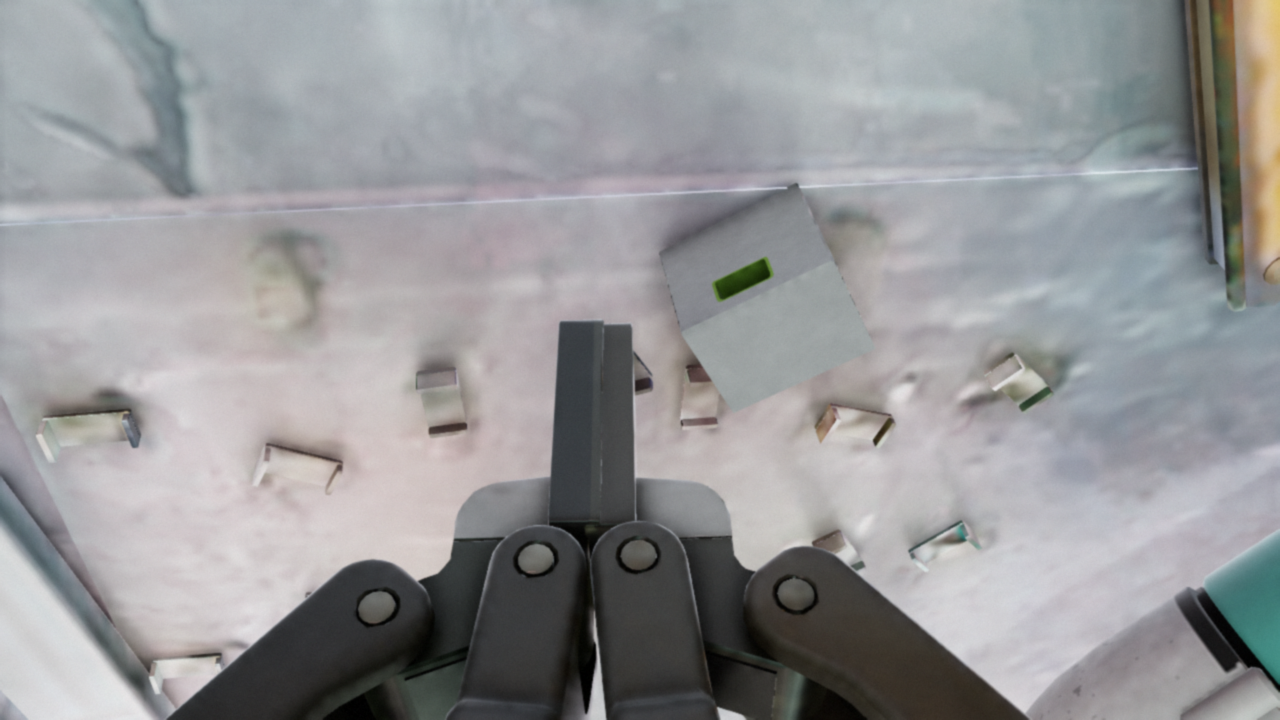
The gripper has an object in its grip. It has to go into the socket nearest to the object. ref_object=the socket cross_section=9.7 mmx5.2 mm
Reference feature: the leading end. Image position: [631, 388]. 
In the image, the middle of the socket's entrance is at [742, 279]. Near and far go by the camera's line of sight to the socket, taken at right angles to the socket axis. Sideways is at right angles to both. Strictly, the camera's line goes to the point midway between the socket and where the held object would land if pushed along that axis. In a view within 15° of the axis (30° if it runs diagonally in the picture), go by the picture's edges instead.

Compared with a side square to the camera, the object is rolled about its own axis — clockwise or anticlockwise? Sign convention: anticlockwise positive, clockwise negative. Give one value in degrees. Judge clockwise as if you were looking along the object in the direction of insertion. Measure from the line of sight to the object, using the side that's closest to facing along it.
-32
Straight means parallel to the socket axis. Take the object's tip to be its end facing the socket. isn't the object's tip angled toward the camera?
no
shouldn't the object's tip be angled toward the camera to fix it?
yes
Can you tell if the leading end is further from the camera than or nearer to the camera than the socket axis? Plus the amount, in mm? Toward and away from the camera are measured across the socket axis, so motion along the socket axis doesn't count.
nearer, 10 mm
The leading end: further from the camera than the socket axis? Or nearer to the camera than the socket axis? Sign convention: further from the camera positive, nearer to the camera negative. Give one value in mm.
-10
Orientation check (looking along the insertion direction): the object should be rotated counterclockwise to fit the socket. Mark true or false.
True
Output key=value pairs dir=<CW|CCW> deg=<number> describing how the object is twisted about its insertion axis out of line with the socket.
dir=CW deg=13
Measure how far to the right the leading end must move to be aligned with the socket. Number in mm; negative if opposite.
26
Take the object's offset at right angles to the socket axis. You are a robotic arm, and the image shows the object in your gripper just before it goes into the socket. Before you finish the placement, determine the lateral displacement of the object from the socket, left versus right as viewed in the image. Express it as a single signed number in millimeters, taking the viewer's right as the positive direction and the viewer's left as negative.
-26 mm
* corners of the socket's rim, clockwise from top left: [714, 282], [764, 258], [771, 276], [720, 300]
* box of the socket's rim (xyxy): [714, 258, 771, 300]
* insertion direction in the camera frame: [0.44, 0.61, 0.66]
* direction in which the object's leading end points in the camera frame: [0.41, 0.52, 0.75]
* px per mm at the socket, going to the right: 5.8
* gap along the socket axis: 2 mm
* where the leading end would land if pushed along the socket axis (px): [636, 394]
